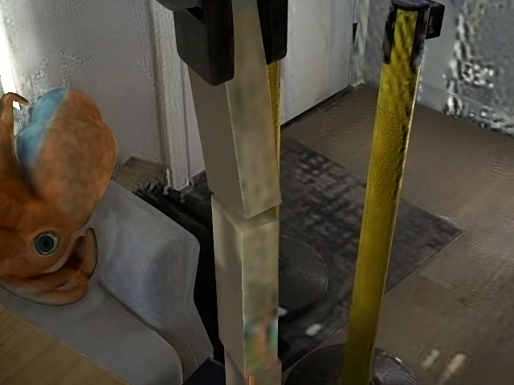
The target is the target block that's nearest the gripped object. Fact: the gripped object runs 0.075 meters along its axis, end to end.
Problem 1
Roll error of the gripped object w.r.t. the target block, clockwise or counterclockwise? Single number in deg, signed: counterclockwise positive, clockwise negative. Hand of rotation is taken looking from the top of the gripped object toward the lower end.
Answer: 6
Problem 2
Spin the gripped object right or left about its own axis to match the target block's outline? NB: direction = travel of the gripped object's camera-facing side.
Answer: Left
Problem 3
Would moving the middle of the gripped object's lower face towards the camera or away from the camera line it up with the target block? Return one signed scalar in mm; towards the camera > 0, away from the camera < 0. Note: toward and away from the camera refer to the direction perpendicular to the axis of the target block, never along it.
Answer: 0
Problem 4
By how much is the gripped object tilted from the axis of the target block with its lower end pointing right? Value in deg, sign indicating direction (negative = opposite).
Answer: 5
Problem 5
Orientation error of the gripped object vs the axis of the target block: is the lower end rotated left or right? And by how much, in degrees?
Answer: 5° right
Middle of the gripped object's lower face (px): (244, 196)
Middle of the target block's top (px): (244, 206)
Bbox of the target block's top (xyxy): [209, 182, 280, 232]
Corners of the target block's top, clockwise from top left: (209, 194), (247, 182), (280, 219), (241, 232)
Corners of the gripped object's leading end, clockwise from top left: (208, 189), (243, 173), (282, 203), (246, 220)
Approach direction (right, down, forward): [0.01, 0.81, 0.59]
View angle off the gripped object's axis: 56°
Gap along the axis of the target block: 5 mm
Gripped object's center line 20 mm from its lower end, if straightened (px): (243, 147)
